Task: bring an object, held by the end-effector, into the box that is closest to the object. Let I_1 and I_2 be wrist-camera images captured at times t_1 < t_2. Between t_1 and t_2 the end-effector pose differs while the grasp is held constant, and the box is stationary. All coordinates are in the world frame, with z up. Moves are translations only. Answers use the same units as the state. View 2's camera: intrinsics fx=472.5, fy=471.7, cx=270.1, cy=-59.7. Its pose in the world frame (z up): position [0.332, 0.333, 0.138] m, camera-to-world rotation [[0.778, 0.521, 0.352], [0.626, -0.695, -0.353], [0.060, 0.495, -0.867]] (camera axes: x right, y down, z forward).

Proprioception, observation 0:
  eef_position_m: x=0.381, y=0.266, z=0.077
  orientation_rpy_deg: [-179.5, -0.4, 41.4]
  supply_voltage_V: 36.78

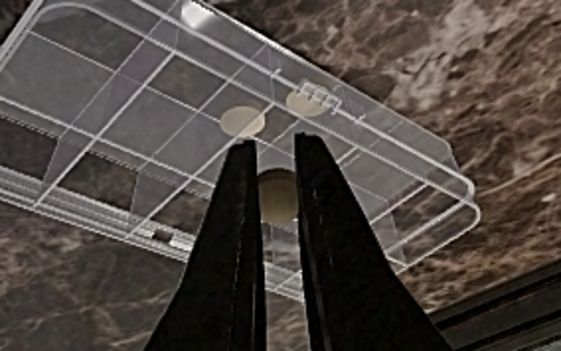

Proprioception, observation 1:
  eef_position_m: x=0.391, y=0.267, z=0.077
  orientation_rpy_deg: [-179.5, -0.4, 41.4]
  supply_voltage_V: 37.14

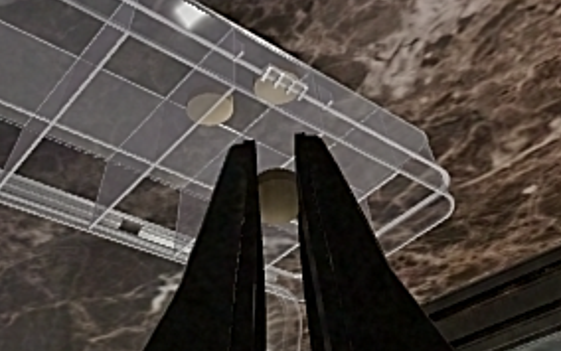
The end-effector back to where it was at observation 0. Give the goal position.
x=0.381, y=0.266, z=0.077
